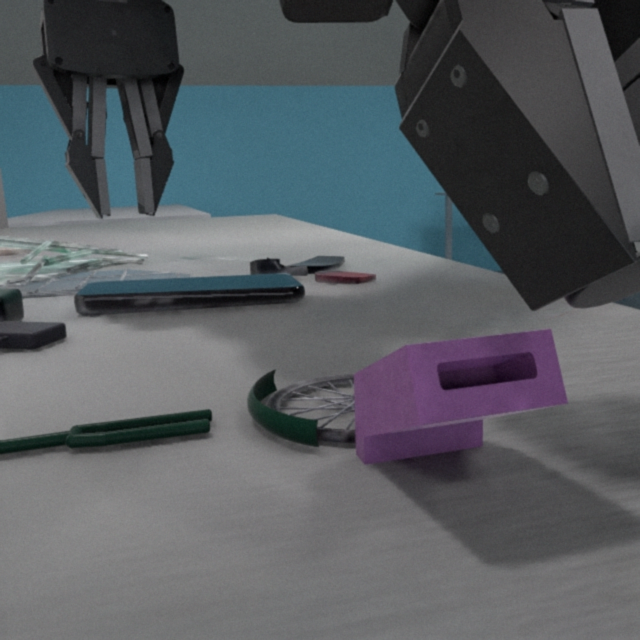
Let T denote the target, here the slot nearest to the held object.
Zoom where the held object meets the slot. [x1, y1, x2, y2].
[280, 210, 640, 570]
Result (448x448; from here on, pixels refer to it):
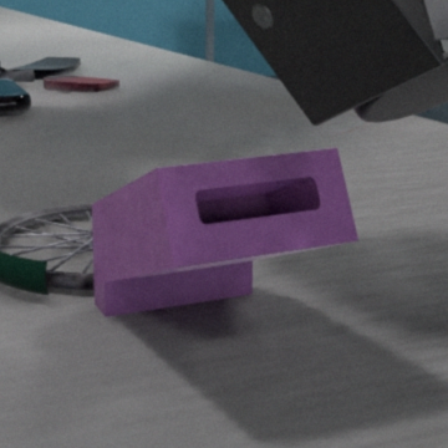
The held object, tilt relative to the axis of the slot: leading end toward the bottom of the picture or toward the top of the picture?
Down
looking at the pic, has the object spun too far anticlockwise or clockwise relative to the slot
anticlockwise
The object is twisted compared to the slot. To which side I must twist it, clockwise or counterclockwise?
Clockwise
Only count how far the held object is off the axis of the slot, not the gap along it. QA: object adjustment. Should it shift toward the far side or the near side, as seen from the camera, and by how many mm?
Near side, 7.0 mm
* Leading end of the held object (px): (387,111)
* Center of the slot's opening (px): (259,200)
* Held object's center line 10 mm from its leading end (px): (427,77)
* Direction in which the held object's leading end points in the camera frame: [-0.18, 0.43, 0.88]
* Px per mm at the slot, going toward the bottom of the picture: 5.4
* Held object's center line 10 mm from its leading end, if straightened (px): (433,91)
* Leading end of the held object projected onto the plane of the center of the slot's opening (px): (276,157)
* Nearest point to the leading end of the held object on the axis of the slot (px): (367,163)
